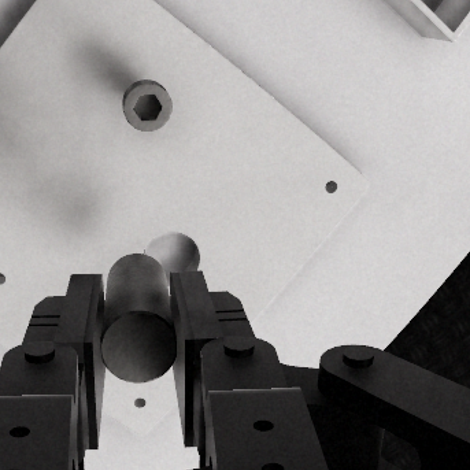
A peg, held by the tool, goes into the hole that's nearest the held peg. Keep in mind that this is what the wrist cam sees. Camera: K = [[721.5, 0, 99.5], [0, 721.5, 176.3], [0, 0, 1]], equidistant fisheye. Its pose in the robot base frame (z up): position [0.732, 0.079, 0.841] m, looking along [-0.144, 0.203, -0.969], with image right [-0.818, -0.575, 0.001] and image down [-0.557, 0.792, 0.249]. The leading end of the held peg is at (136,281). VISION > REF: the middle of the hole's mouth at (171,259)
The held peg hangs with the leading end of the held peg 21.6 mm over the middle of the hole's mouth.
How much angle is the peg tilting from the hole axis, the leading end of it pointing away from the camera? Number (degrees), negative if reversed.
7
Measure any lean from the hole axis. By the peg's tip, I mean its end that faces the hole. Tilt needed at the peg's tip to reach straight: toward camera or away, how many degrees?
Toward, 7°
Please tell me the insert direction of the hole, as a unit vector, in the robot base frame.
[0.00, 0.00, -1.00]
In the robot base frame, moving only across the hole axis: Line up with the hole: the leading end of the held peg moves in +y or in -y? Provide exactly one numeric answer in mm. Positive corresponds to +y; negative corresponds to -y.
-4.7
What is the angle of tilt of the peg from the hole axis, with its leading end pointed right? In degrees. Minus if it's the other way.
1
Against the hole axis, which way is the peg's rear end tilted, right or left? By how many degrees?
left, 1°
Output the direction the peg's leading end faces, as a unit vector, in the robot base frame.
[-0.10, 0.08, -0.99]
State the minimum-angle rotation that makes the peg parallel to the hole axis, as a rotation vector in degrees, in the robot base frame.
[-4, -6, 0]
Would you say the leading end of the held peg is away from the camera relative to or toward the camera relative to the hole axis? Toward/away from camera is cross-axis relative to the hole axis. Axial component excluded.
toward
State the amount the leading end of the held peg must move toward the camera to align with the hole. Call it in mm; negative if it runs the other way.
-4.3
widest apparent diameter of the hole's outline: 57 px
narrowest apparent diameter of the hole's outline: 53 px
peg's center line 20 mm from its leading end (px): (137,304)
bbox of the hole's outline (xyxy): [142, 232, 199, 285]
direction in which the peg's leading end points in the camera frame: [0.04, -0.13, 0.99]
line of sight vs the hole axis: 22°
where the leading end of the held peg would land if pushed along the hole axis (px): (133,252)
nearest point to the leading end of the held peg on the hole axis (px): (178,288)
